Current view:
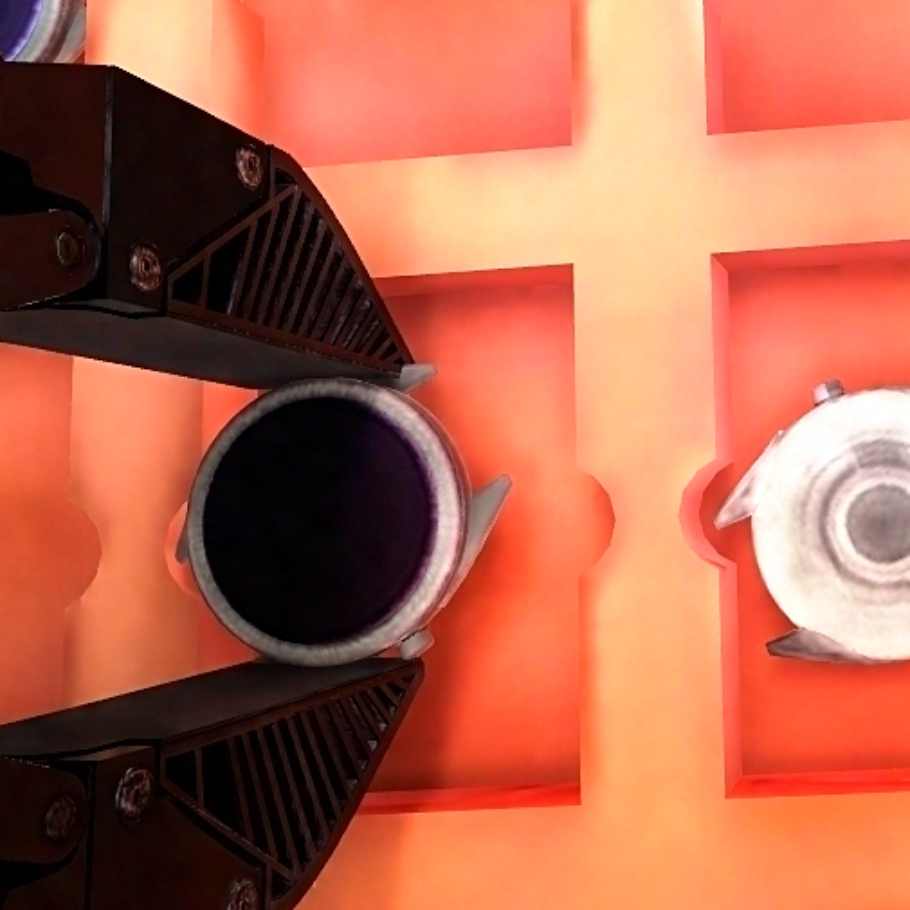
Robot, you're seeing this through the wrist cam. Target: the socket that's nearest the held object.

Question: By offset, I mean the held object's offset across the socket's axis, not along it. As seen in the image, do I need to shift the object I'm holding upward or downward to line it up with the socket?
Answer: downward
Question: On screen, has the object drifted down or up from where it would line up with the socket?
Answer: Up
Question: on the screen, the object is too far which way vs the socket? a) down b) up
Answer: b
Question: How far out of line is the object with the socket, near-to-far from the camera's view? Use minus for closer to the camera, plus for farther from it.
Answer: +5.1 mm
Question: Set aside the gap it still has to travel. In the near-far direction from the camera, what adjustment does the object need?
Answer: Move it nearer the camera.
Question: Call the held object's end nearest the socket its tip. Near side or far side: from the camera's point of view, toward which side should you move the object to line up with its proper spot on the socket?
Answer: Near side
